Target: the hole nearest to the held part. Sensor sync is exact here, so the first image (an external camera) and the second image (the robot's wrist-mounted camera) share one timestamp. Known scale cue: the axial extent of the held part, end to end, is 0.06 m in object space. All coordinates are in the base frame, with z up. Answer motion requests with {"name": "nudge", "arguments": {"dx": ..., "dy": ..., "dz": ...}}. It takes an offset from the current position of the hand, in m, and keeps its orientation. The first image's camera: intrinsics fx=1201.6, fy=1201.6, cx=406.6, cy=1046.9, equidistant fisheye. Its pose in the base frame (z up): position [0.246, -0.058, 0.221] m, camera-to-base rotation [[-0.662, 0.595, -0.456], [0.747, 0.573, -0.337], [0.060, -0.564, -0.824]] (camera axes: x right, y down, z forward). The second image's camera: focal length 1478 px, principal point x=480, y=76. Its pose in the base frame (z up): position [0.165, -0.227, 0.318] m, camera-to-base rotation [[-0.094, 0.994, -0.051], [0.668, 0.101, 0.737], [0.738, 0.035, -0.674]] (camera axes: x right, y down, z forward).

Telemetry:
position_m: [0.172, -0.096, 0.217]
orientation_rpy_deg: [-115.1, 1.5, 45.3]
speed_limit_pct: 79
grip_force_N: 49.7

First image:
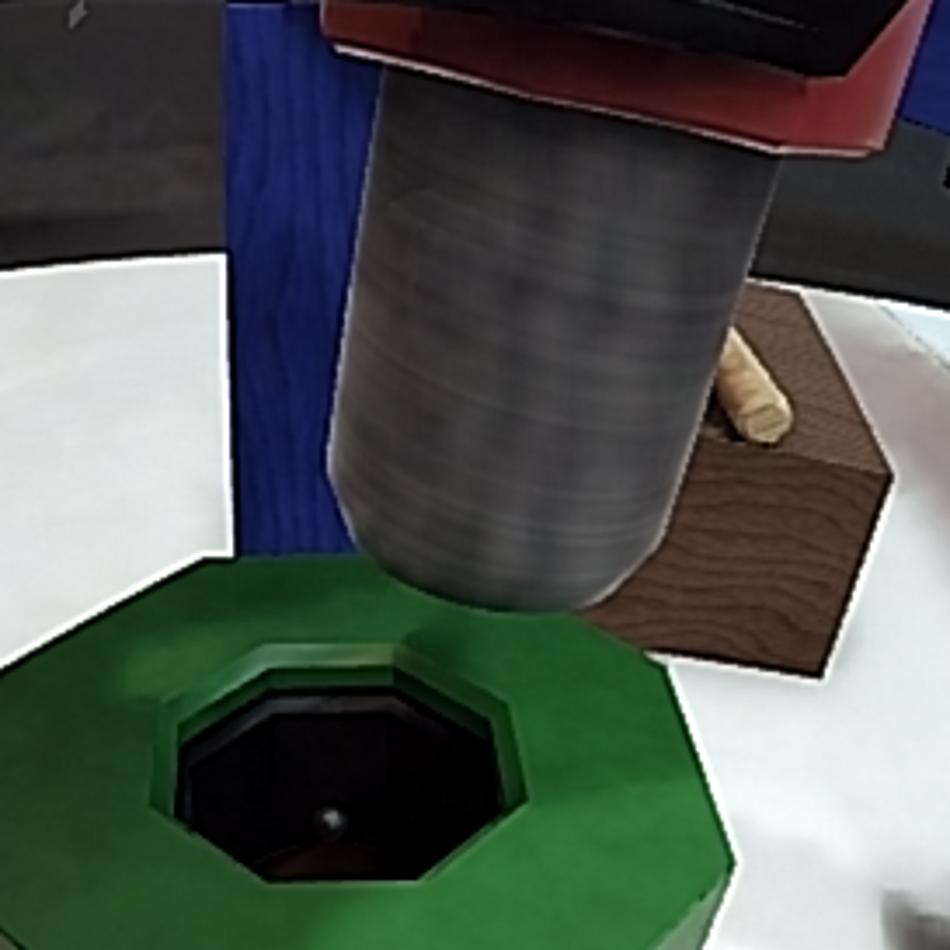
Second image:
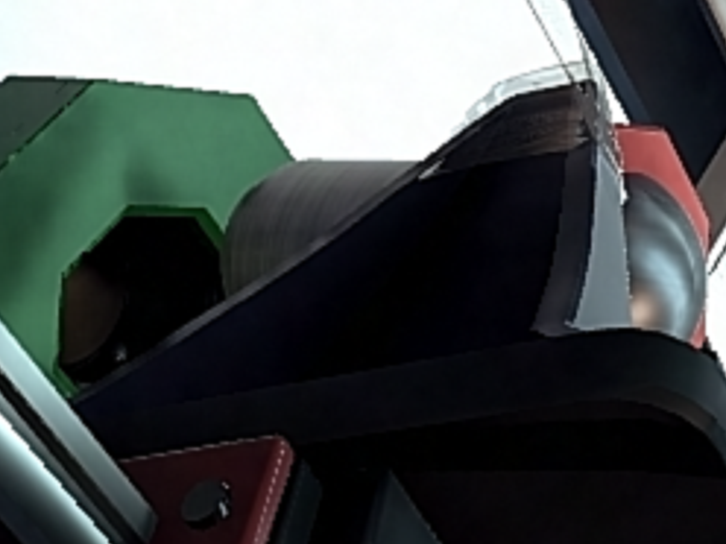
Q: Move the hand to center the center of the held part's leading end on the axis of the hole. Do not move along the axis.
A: {"name": "nudge", "arguments": {"dx": 0.010, "dy": -0.005, "dz": 0.000}}

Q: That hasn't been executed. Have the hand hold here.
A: {"name": "nudge", "arguments": {"dx": 0.000, "dy": 0.000, "dz": 0.000}}
